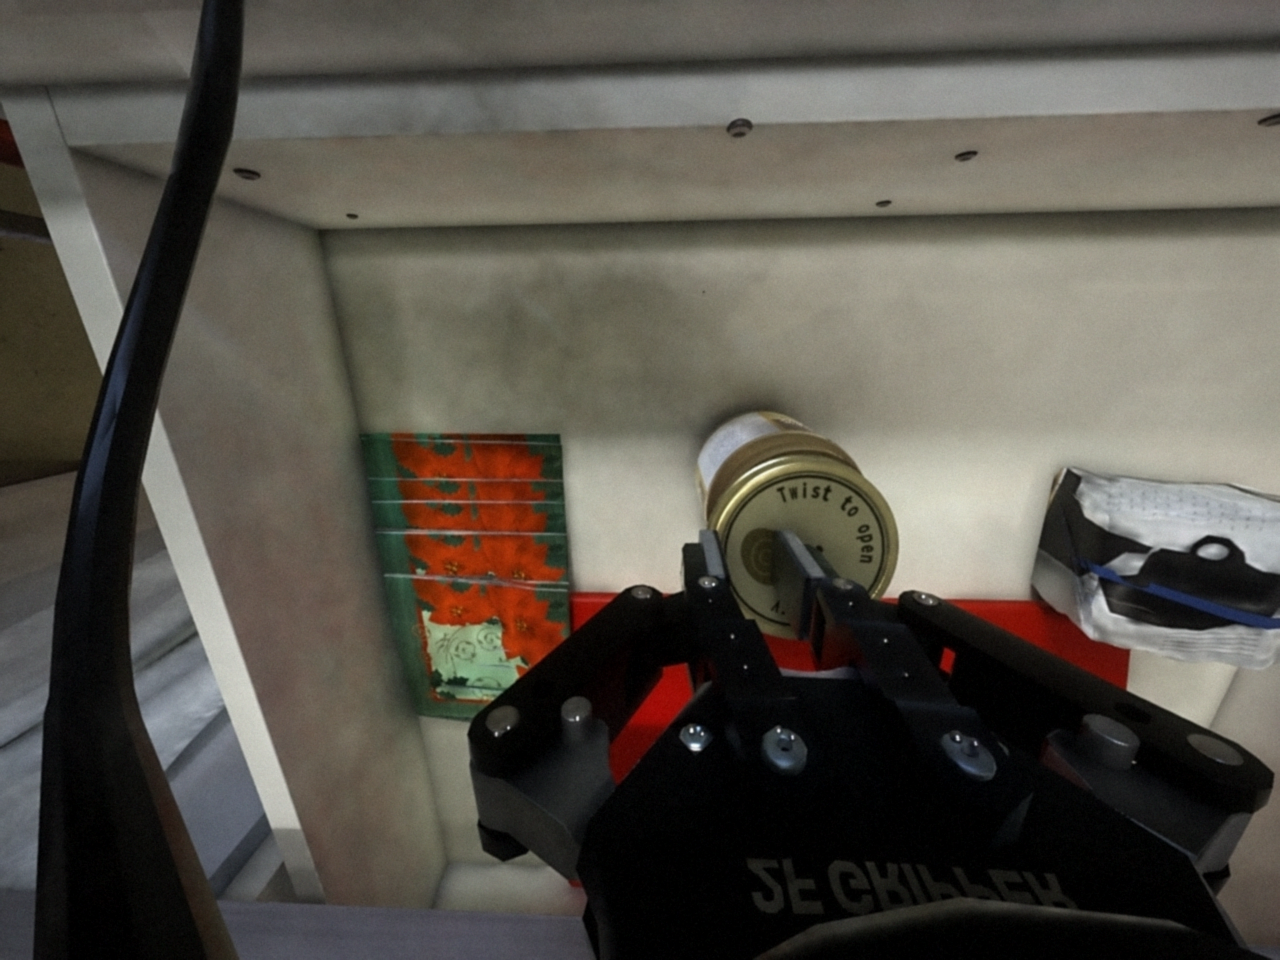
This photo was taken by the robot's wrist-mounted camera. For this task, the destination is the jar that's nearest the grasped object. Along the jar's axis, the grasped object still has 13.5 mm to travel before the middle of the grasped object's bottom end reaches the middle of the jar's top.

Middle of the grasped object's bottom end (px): x=796, y=546
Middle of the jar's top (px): x=796, y=525
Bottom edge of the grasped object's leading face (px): x=790, y=631
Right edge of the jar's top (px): x=877, y=527
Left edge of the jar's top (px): x=717, y=524
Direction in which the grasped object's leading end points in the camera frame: [0.03, -0.17, 0.99]
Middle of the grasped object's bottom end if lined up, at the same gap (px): x=807, y=539
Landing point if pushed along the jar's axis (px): x=786, y=532
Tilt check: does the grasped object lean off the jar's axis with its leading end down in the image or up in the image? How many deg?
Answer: Down, 7.9 deg
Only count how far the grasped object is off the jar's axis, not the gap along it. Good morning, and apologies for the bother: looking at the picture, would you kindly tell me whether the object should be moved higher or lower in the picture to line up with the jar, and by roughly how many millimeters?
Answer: Higher, by 3 mm
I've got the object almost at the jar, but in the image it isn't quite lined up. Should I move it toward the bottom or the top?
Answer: top
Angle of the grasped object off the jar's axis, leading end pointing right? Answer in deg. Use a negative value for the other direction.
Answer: -0.5
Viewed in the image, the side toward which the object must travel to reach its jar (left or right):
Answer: Right
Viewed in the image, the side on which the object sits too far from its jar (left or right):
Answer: Left
